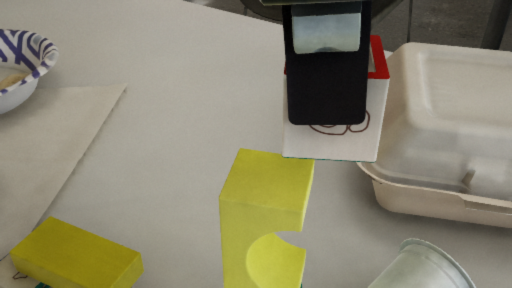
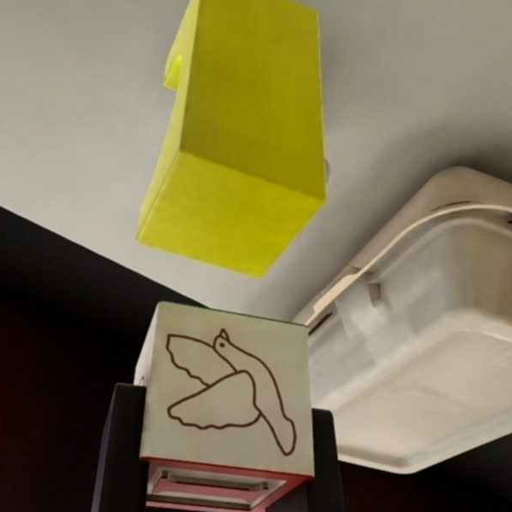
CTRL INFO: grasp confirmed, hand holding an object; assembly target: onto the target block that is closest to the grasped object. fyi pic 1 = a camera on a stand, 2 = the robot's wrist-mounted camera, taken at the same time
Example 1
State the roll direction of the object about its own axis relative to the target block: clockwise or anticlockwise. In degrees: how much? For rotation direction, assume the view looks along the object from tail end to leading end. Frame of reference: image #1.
7 degrees anticlockwise
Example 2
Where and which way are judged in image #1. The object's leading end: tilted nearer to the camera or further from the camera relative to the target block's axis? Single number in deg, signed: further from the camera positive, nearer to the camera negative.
0
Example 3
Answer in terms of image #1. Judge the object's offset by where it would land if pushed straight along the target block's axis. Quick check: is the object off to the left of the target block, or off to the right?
It's off to the right.
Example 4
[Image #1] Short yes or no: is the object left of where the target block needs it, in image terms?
No
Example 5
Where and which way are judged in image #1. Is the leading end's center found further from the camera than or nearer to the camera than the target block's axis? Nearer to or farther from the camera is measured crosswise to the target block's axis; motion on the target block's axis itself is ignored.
further
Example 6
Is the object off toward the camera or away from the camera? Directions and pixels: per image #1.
away from the camera
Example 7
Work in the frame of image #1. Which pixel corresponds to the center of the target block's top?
(268, 176)
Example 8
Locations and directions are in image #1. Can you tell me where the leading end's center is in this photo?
(327, 133)
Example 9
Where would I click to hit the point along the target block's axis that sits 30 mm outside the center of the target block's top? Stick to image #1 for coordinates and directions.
(271, 104)
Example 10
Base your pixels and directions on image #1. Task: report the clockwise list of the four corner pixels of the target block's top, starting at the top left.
(239, 146), (315, 157), (303, 211), (217, 196)
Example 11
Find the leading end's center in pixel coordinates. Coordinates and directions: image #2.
(216, 347)
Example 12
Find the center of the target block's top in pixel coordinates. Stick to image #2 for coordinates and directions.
(225, 223)
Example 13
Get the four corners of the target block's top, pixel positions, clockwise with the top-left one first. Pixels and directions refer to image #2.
(179, 149), (329, 201), (260, 280), (133, 244)
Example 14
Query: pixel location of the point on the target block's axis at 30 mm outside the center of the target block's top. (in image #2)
(216, 360)
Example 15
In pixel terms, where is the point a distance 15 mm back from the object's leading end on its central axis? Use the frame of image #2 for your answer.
(213, 415)
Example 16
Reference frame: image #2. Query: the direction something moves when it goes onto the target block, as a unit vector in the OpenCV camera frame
[0.04, -0.85, 0.53]
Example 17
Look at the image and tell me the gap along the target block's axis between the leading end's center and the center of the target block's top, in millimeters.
17.3
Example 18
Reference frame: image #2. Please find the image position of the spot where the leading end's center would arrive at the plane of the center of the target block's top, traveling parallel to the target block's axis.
(221, 279)
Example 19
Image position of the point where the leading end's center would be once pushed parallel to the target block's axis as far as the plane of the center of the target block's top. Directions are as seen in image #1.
(323, 172)
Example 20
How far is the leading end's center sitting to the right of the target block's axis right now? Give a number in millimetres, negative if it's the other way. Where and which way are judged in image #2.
-0.2
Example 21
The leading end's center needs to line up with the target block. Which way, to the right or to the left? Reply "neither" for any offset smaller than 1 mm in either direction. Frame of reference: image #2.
neither
